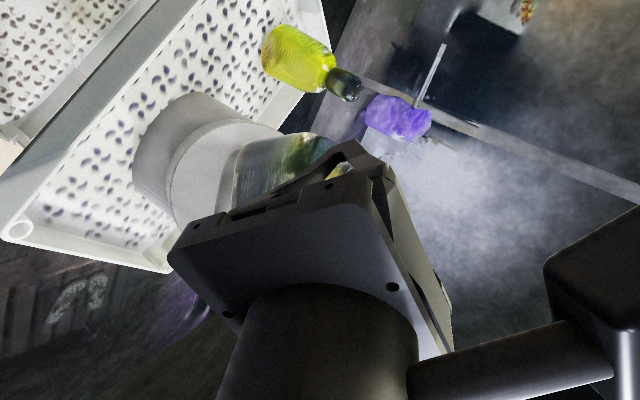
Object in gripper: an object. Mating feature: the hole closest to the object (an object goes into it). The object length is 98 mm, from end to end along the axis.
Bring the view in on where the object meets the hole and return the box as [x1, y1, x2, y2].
[120, 90, 330, 300]
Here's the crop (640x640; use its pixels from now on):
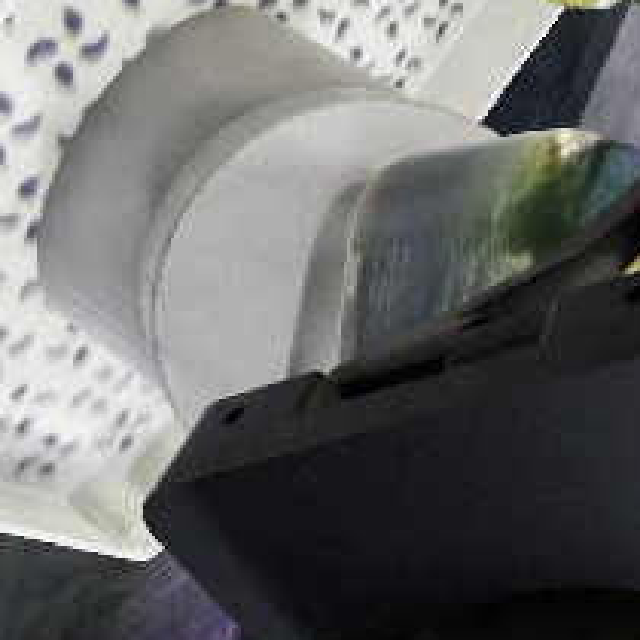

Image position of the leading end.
[411, 303]

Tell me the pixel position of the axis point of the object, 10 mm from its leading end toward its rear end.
[437, 303]

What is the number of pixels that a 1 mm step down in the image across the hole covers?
4.1

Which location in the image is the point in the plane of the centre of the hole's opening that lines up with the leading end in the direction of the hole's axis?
[392, 288]

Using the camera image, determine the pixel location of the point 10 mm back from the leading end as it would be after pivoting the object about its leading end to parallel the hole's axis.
[424, 313]

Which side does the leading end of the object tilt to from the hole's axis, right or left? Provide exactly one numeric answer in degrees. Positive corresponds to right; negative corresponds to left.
-18

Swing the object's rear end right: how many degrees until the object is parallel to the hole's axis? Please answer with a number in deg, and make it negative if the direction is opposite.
-18

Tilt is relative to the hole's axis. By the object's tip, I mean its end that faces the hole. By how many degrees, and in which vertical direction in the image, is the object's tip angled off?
10° down

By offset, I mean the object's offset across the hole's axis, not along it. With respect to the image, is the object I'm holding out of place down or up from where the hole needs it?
up

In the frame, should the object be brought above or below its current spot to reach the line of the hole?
Below

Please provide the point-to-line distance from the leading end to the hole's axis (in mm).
7 mm
